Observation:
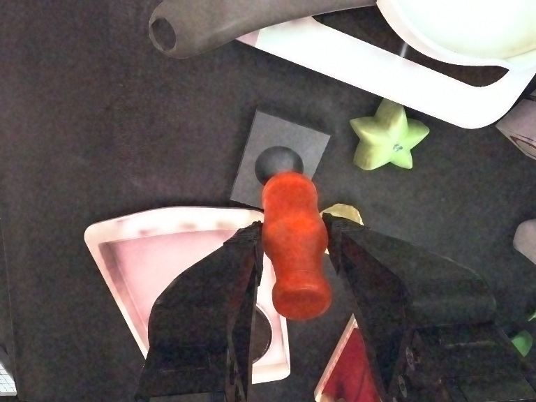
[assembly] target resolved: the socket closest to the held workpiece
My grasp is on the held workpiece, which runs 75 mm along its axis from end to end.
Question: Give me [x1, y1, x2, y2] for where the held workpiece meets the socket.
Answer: [200, 90, 430, 320]
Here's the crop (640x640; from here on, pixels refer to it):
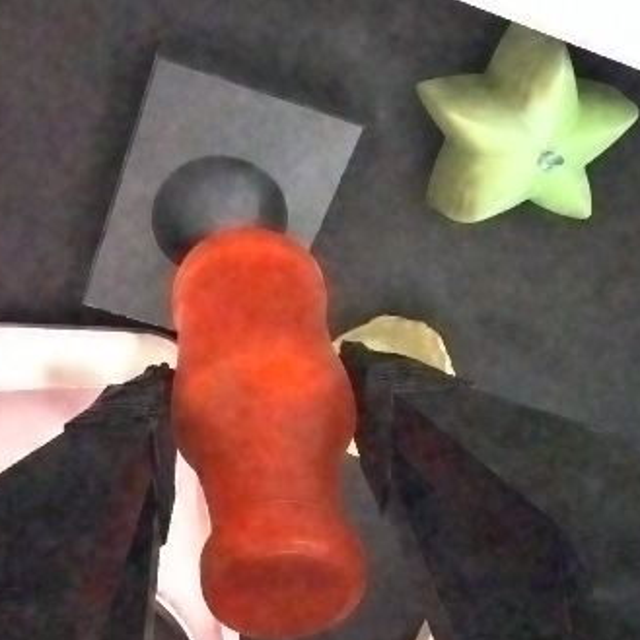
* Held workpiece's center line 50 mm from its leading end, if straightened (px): (265, 442)
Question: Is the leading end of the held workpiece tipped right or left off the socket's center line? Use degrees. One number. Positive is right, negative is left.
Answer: -1
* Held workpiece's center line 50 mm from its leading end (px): (270, 459)
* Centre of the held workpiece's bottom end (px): (247, 288)
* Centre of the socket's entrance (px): (219, 219)
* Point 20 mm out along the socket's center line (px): (221, 256)
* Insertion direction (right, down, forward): [0.01, -0.48, 0.88]
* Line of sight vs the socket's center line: 22°
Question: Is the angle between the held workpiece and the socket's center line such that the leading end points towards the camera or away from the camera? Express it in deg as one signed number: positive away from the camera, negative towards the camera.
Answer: -4
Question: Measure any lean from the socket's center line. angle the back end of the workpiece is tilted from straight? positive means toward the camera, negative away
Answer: -4°
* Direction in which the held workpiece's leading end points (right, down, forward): [-0.01, -0.53, 0.85]
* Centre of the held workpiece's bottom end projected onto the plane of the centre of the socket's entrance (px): (240, 230)
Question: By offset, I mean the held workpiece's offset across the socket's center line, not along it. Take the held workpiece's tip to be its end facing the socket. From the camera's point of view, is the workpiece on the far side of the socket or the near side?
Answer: The far side
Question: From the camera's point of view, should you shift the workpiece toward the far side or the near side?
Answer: The near side
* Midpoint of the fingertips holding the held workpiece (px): (255, 365)
